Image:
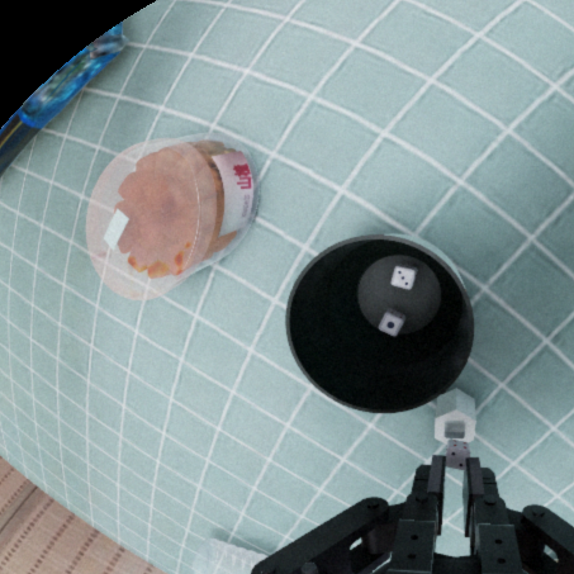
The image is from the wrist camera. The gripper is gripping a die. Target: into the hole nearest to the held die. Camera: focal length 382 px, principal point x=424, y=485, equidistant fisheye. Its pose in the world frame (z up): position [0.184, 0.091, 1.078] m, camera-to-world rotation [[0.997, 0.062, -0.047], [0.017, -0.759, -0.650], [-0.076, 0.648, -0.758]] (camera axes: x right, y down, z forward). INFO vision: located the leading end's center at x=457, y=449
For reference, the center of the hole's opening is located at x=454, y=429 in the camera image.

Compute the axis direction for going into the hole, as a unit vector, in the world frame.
[0.00, 0.00, -1.00]
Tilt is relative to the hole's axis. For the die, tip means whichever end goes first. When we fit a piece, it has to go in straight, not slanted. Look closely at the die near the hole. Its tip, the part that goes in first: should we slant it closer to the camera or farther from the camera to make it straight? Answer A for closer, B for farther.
A
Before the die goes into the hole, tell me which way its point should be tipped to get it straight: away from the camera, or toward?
Toward
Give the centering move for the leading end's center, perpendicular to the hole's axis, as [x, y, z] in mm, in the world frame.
[-1.1, -6.3, 0.0]
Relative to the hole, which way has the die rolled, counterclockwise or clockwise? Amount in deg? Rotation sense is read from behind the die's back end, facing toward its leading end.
9.9 degrees clockwise
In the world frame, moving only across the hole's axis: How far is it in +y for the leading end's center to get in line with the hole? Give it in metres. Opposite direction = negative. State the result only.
-0.0063
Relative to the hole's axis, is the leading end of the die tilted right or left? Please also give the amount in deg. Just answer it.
0.7 degrees left
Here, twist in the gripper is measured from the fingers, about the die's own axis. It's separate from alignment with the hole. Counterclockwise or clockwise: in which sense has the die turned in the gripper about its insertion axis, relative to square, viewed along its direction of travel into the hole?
Clockwise
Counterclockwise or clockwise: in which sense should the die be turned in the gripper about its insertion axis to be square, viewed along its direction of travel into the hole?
Counterclockwise
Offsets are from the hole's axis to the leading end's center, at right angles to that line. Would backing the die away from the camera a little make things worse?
No
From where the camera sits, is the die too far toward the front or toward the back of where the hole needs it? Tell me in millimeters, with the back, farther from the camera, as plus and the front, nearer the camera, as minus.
-6.3 mm
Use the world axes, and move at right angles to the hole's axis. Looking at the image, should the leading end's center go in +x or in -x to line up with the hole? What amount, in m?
0.0011 m -x
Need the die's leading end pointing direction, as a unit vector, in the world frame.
[0.00, -0.17, -0.99]
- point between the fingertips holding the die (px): x=454, y=480
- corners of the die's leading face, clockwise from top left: x=448, y=436, x=470, y=441, x=465, y=461, x=443, y=456
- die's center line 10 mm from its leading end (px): x=457, y=458
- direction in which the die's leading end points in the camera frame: [0.07, -0.51, 0.86]
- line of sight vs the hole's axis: 32.0 degrees
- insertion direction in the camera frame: [0.08, -0.65, 0.76]
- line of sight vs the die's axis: 25.5 degrees
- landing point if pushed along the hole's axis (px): x=457, y=420
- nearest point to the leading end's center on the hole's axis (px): x=454, y=459
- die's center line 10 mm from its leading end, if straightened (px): x=456, y=461
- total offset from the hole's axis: 0.0064 m
